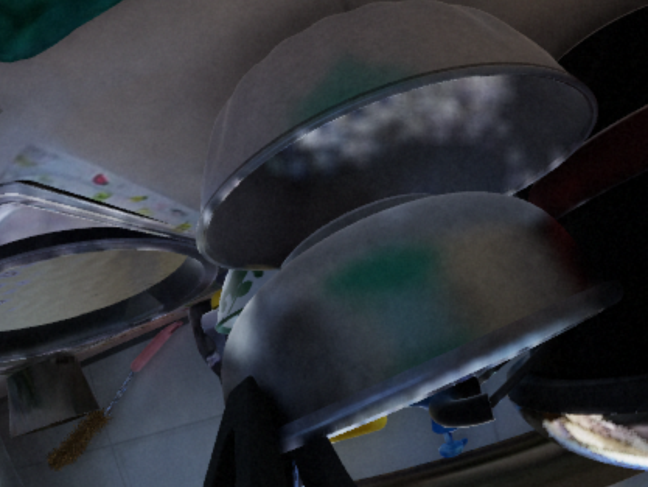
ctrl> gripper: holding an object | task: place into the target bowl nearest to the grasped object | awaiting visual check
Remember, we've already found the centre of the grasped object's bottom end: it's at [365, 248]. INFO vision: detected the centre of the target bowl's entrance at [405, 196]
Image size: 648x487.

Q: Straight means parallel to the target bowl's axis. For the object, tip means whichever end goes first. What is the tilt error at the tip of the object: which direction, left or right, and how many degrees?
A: Left, 6.7°

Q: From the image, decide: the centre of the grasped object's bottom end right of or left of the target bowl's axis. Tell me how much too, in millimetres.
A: Left, 24.2 mm

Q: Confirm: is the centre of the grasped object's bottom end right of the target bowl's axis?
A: No

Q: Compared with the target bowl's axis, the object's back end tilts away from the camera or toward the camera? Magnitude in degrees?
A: Toward, 8.5 degrees

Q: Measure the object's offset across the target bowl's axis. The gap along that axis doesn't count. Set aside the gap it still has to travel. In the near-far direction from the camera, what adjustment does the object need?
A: Move it farther from the camera.

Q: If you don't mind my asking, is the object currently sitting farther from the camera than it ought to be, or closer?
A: closer
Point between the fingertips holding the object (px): [262, 384]
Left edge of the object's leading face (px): [282, 289]
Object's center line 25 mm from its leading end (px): [390, 301]
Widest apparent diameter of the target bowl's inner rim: 409 px
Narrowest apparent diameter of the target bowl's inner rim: 136 px
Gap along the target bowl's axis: 18.0 mm
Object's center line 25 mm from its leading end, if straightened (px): [384, 305]
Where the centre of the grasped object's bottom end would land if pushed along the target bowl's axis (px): [351, 209]
